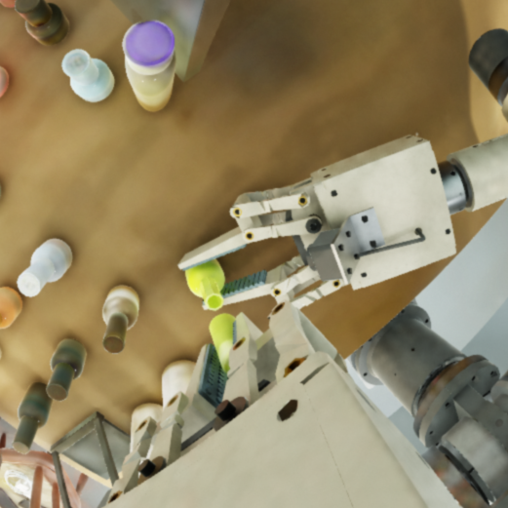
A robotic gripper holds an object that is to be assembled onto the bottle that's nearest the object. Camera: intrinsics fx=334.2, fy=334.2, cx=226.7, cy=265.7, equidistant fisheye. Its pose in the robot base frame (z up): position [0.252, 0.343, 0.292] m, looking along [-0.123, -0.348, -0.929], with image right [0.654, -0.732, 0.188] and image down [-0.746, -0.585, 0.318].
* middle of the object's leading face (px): (223, 325)
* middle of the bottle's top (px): (214, 302)
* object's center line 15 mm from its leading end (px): (229, 339)
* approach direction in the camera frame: [-0.19, -0.32, 0.93]
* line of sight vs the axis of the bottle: 26°
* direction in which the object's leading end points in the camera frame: [-0.23, -0.36, 0.90]
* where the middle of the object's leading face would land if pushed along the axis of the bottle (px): (214, 301)
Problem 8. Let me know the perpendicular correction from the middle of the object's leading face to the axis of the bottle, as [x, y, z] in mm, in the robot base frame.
[-0.2, -0.3, 0.0]
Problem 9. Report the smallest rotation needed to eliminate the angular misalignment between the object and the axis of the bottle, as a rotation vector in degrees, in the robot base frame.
[-4, 1, 0]
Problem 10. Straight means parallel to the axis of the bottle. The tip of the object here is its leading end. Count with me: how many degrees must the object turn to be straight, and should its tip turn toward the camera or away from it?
3 degrees, away from the camera.
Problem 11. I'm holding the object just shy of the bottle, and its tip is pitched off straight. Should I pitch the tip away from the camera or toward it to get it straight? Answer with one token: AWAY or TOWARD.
AWAY
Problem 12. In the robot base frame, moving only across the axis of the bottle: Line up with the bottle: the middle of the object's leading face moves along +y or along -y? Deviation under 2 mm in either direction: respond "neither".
neither
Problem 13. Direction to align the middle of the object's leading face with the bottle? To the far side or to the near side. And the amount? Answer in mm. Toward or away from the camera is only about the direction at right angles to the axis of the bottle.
0 mm
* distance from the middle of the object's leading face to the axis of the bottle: 0 mm
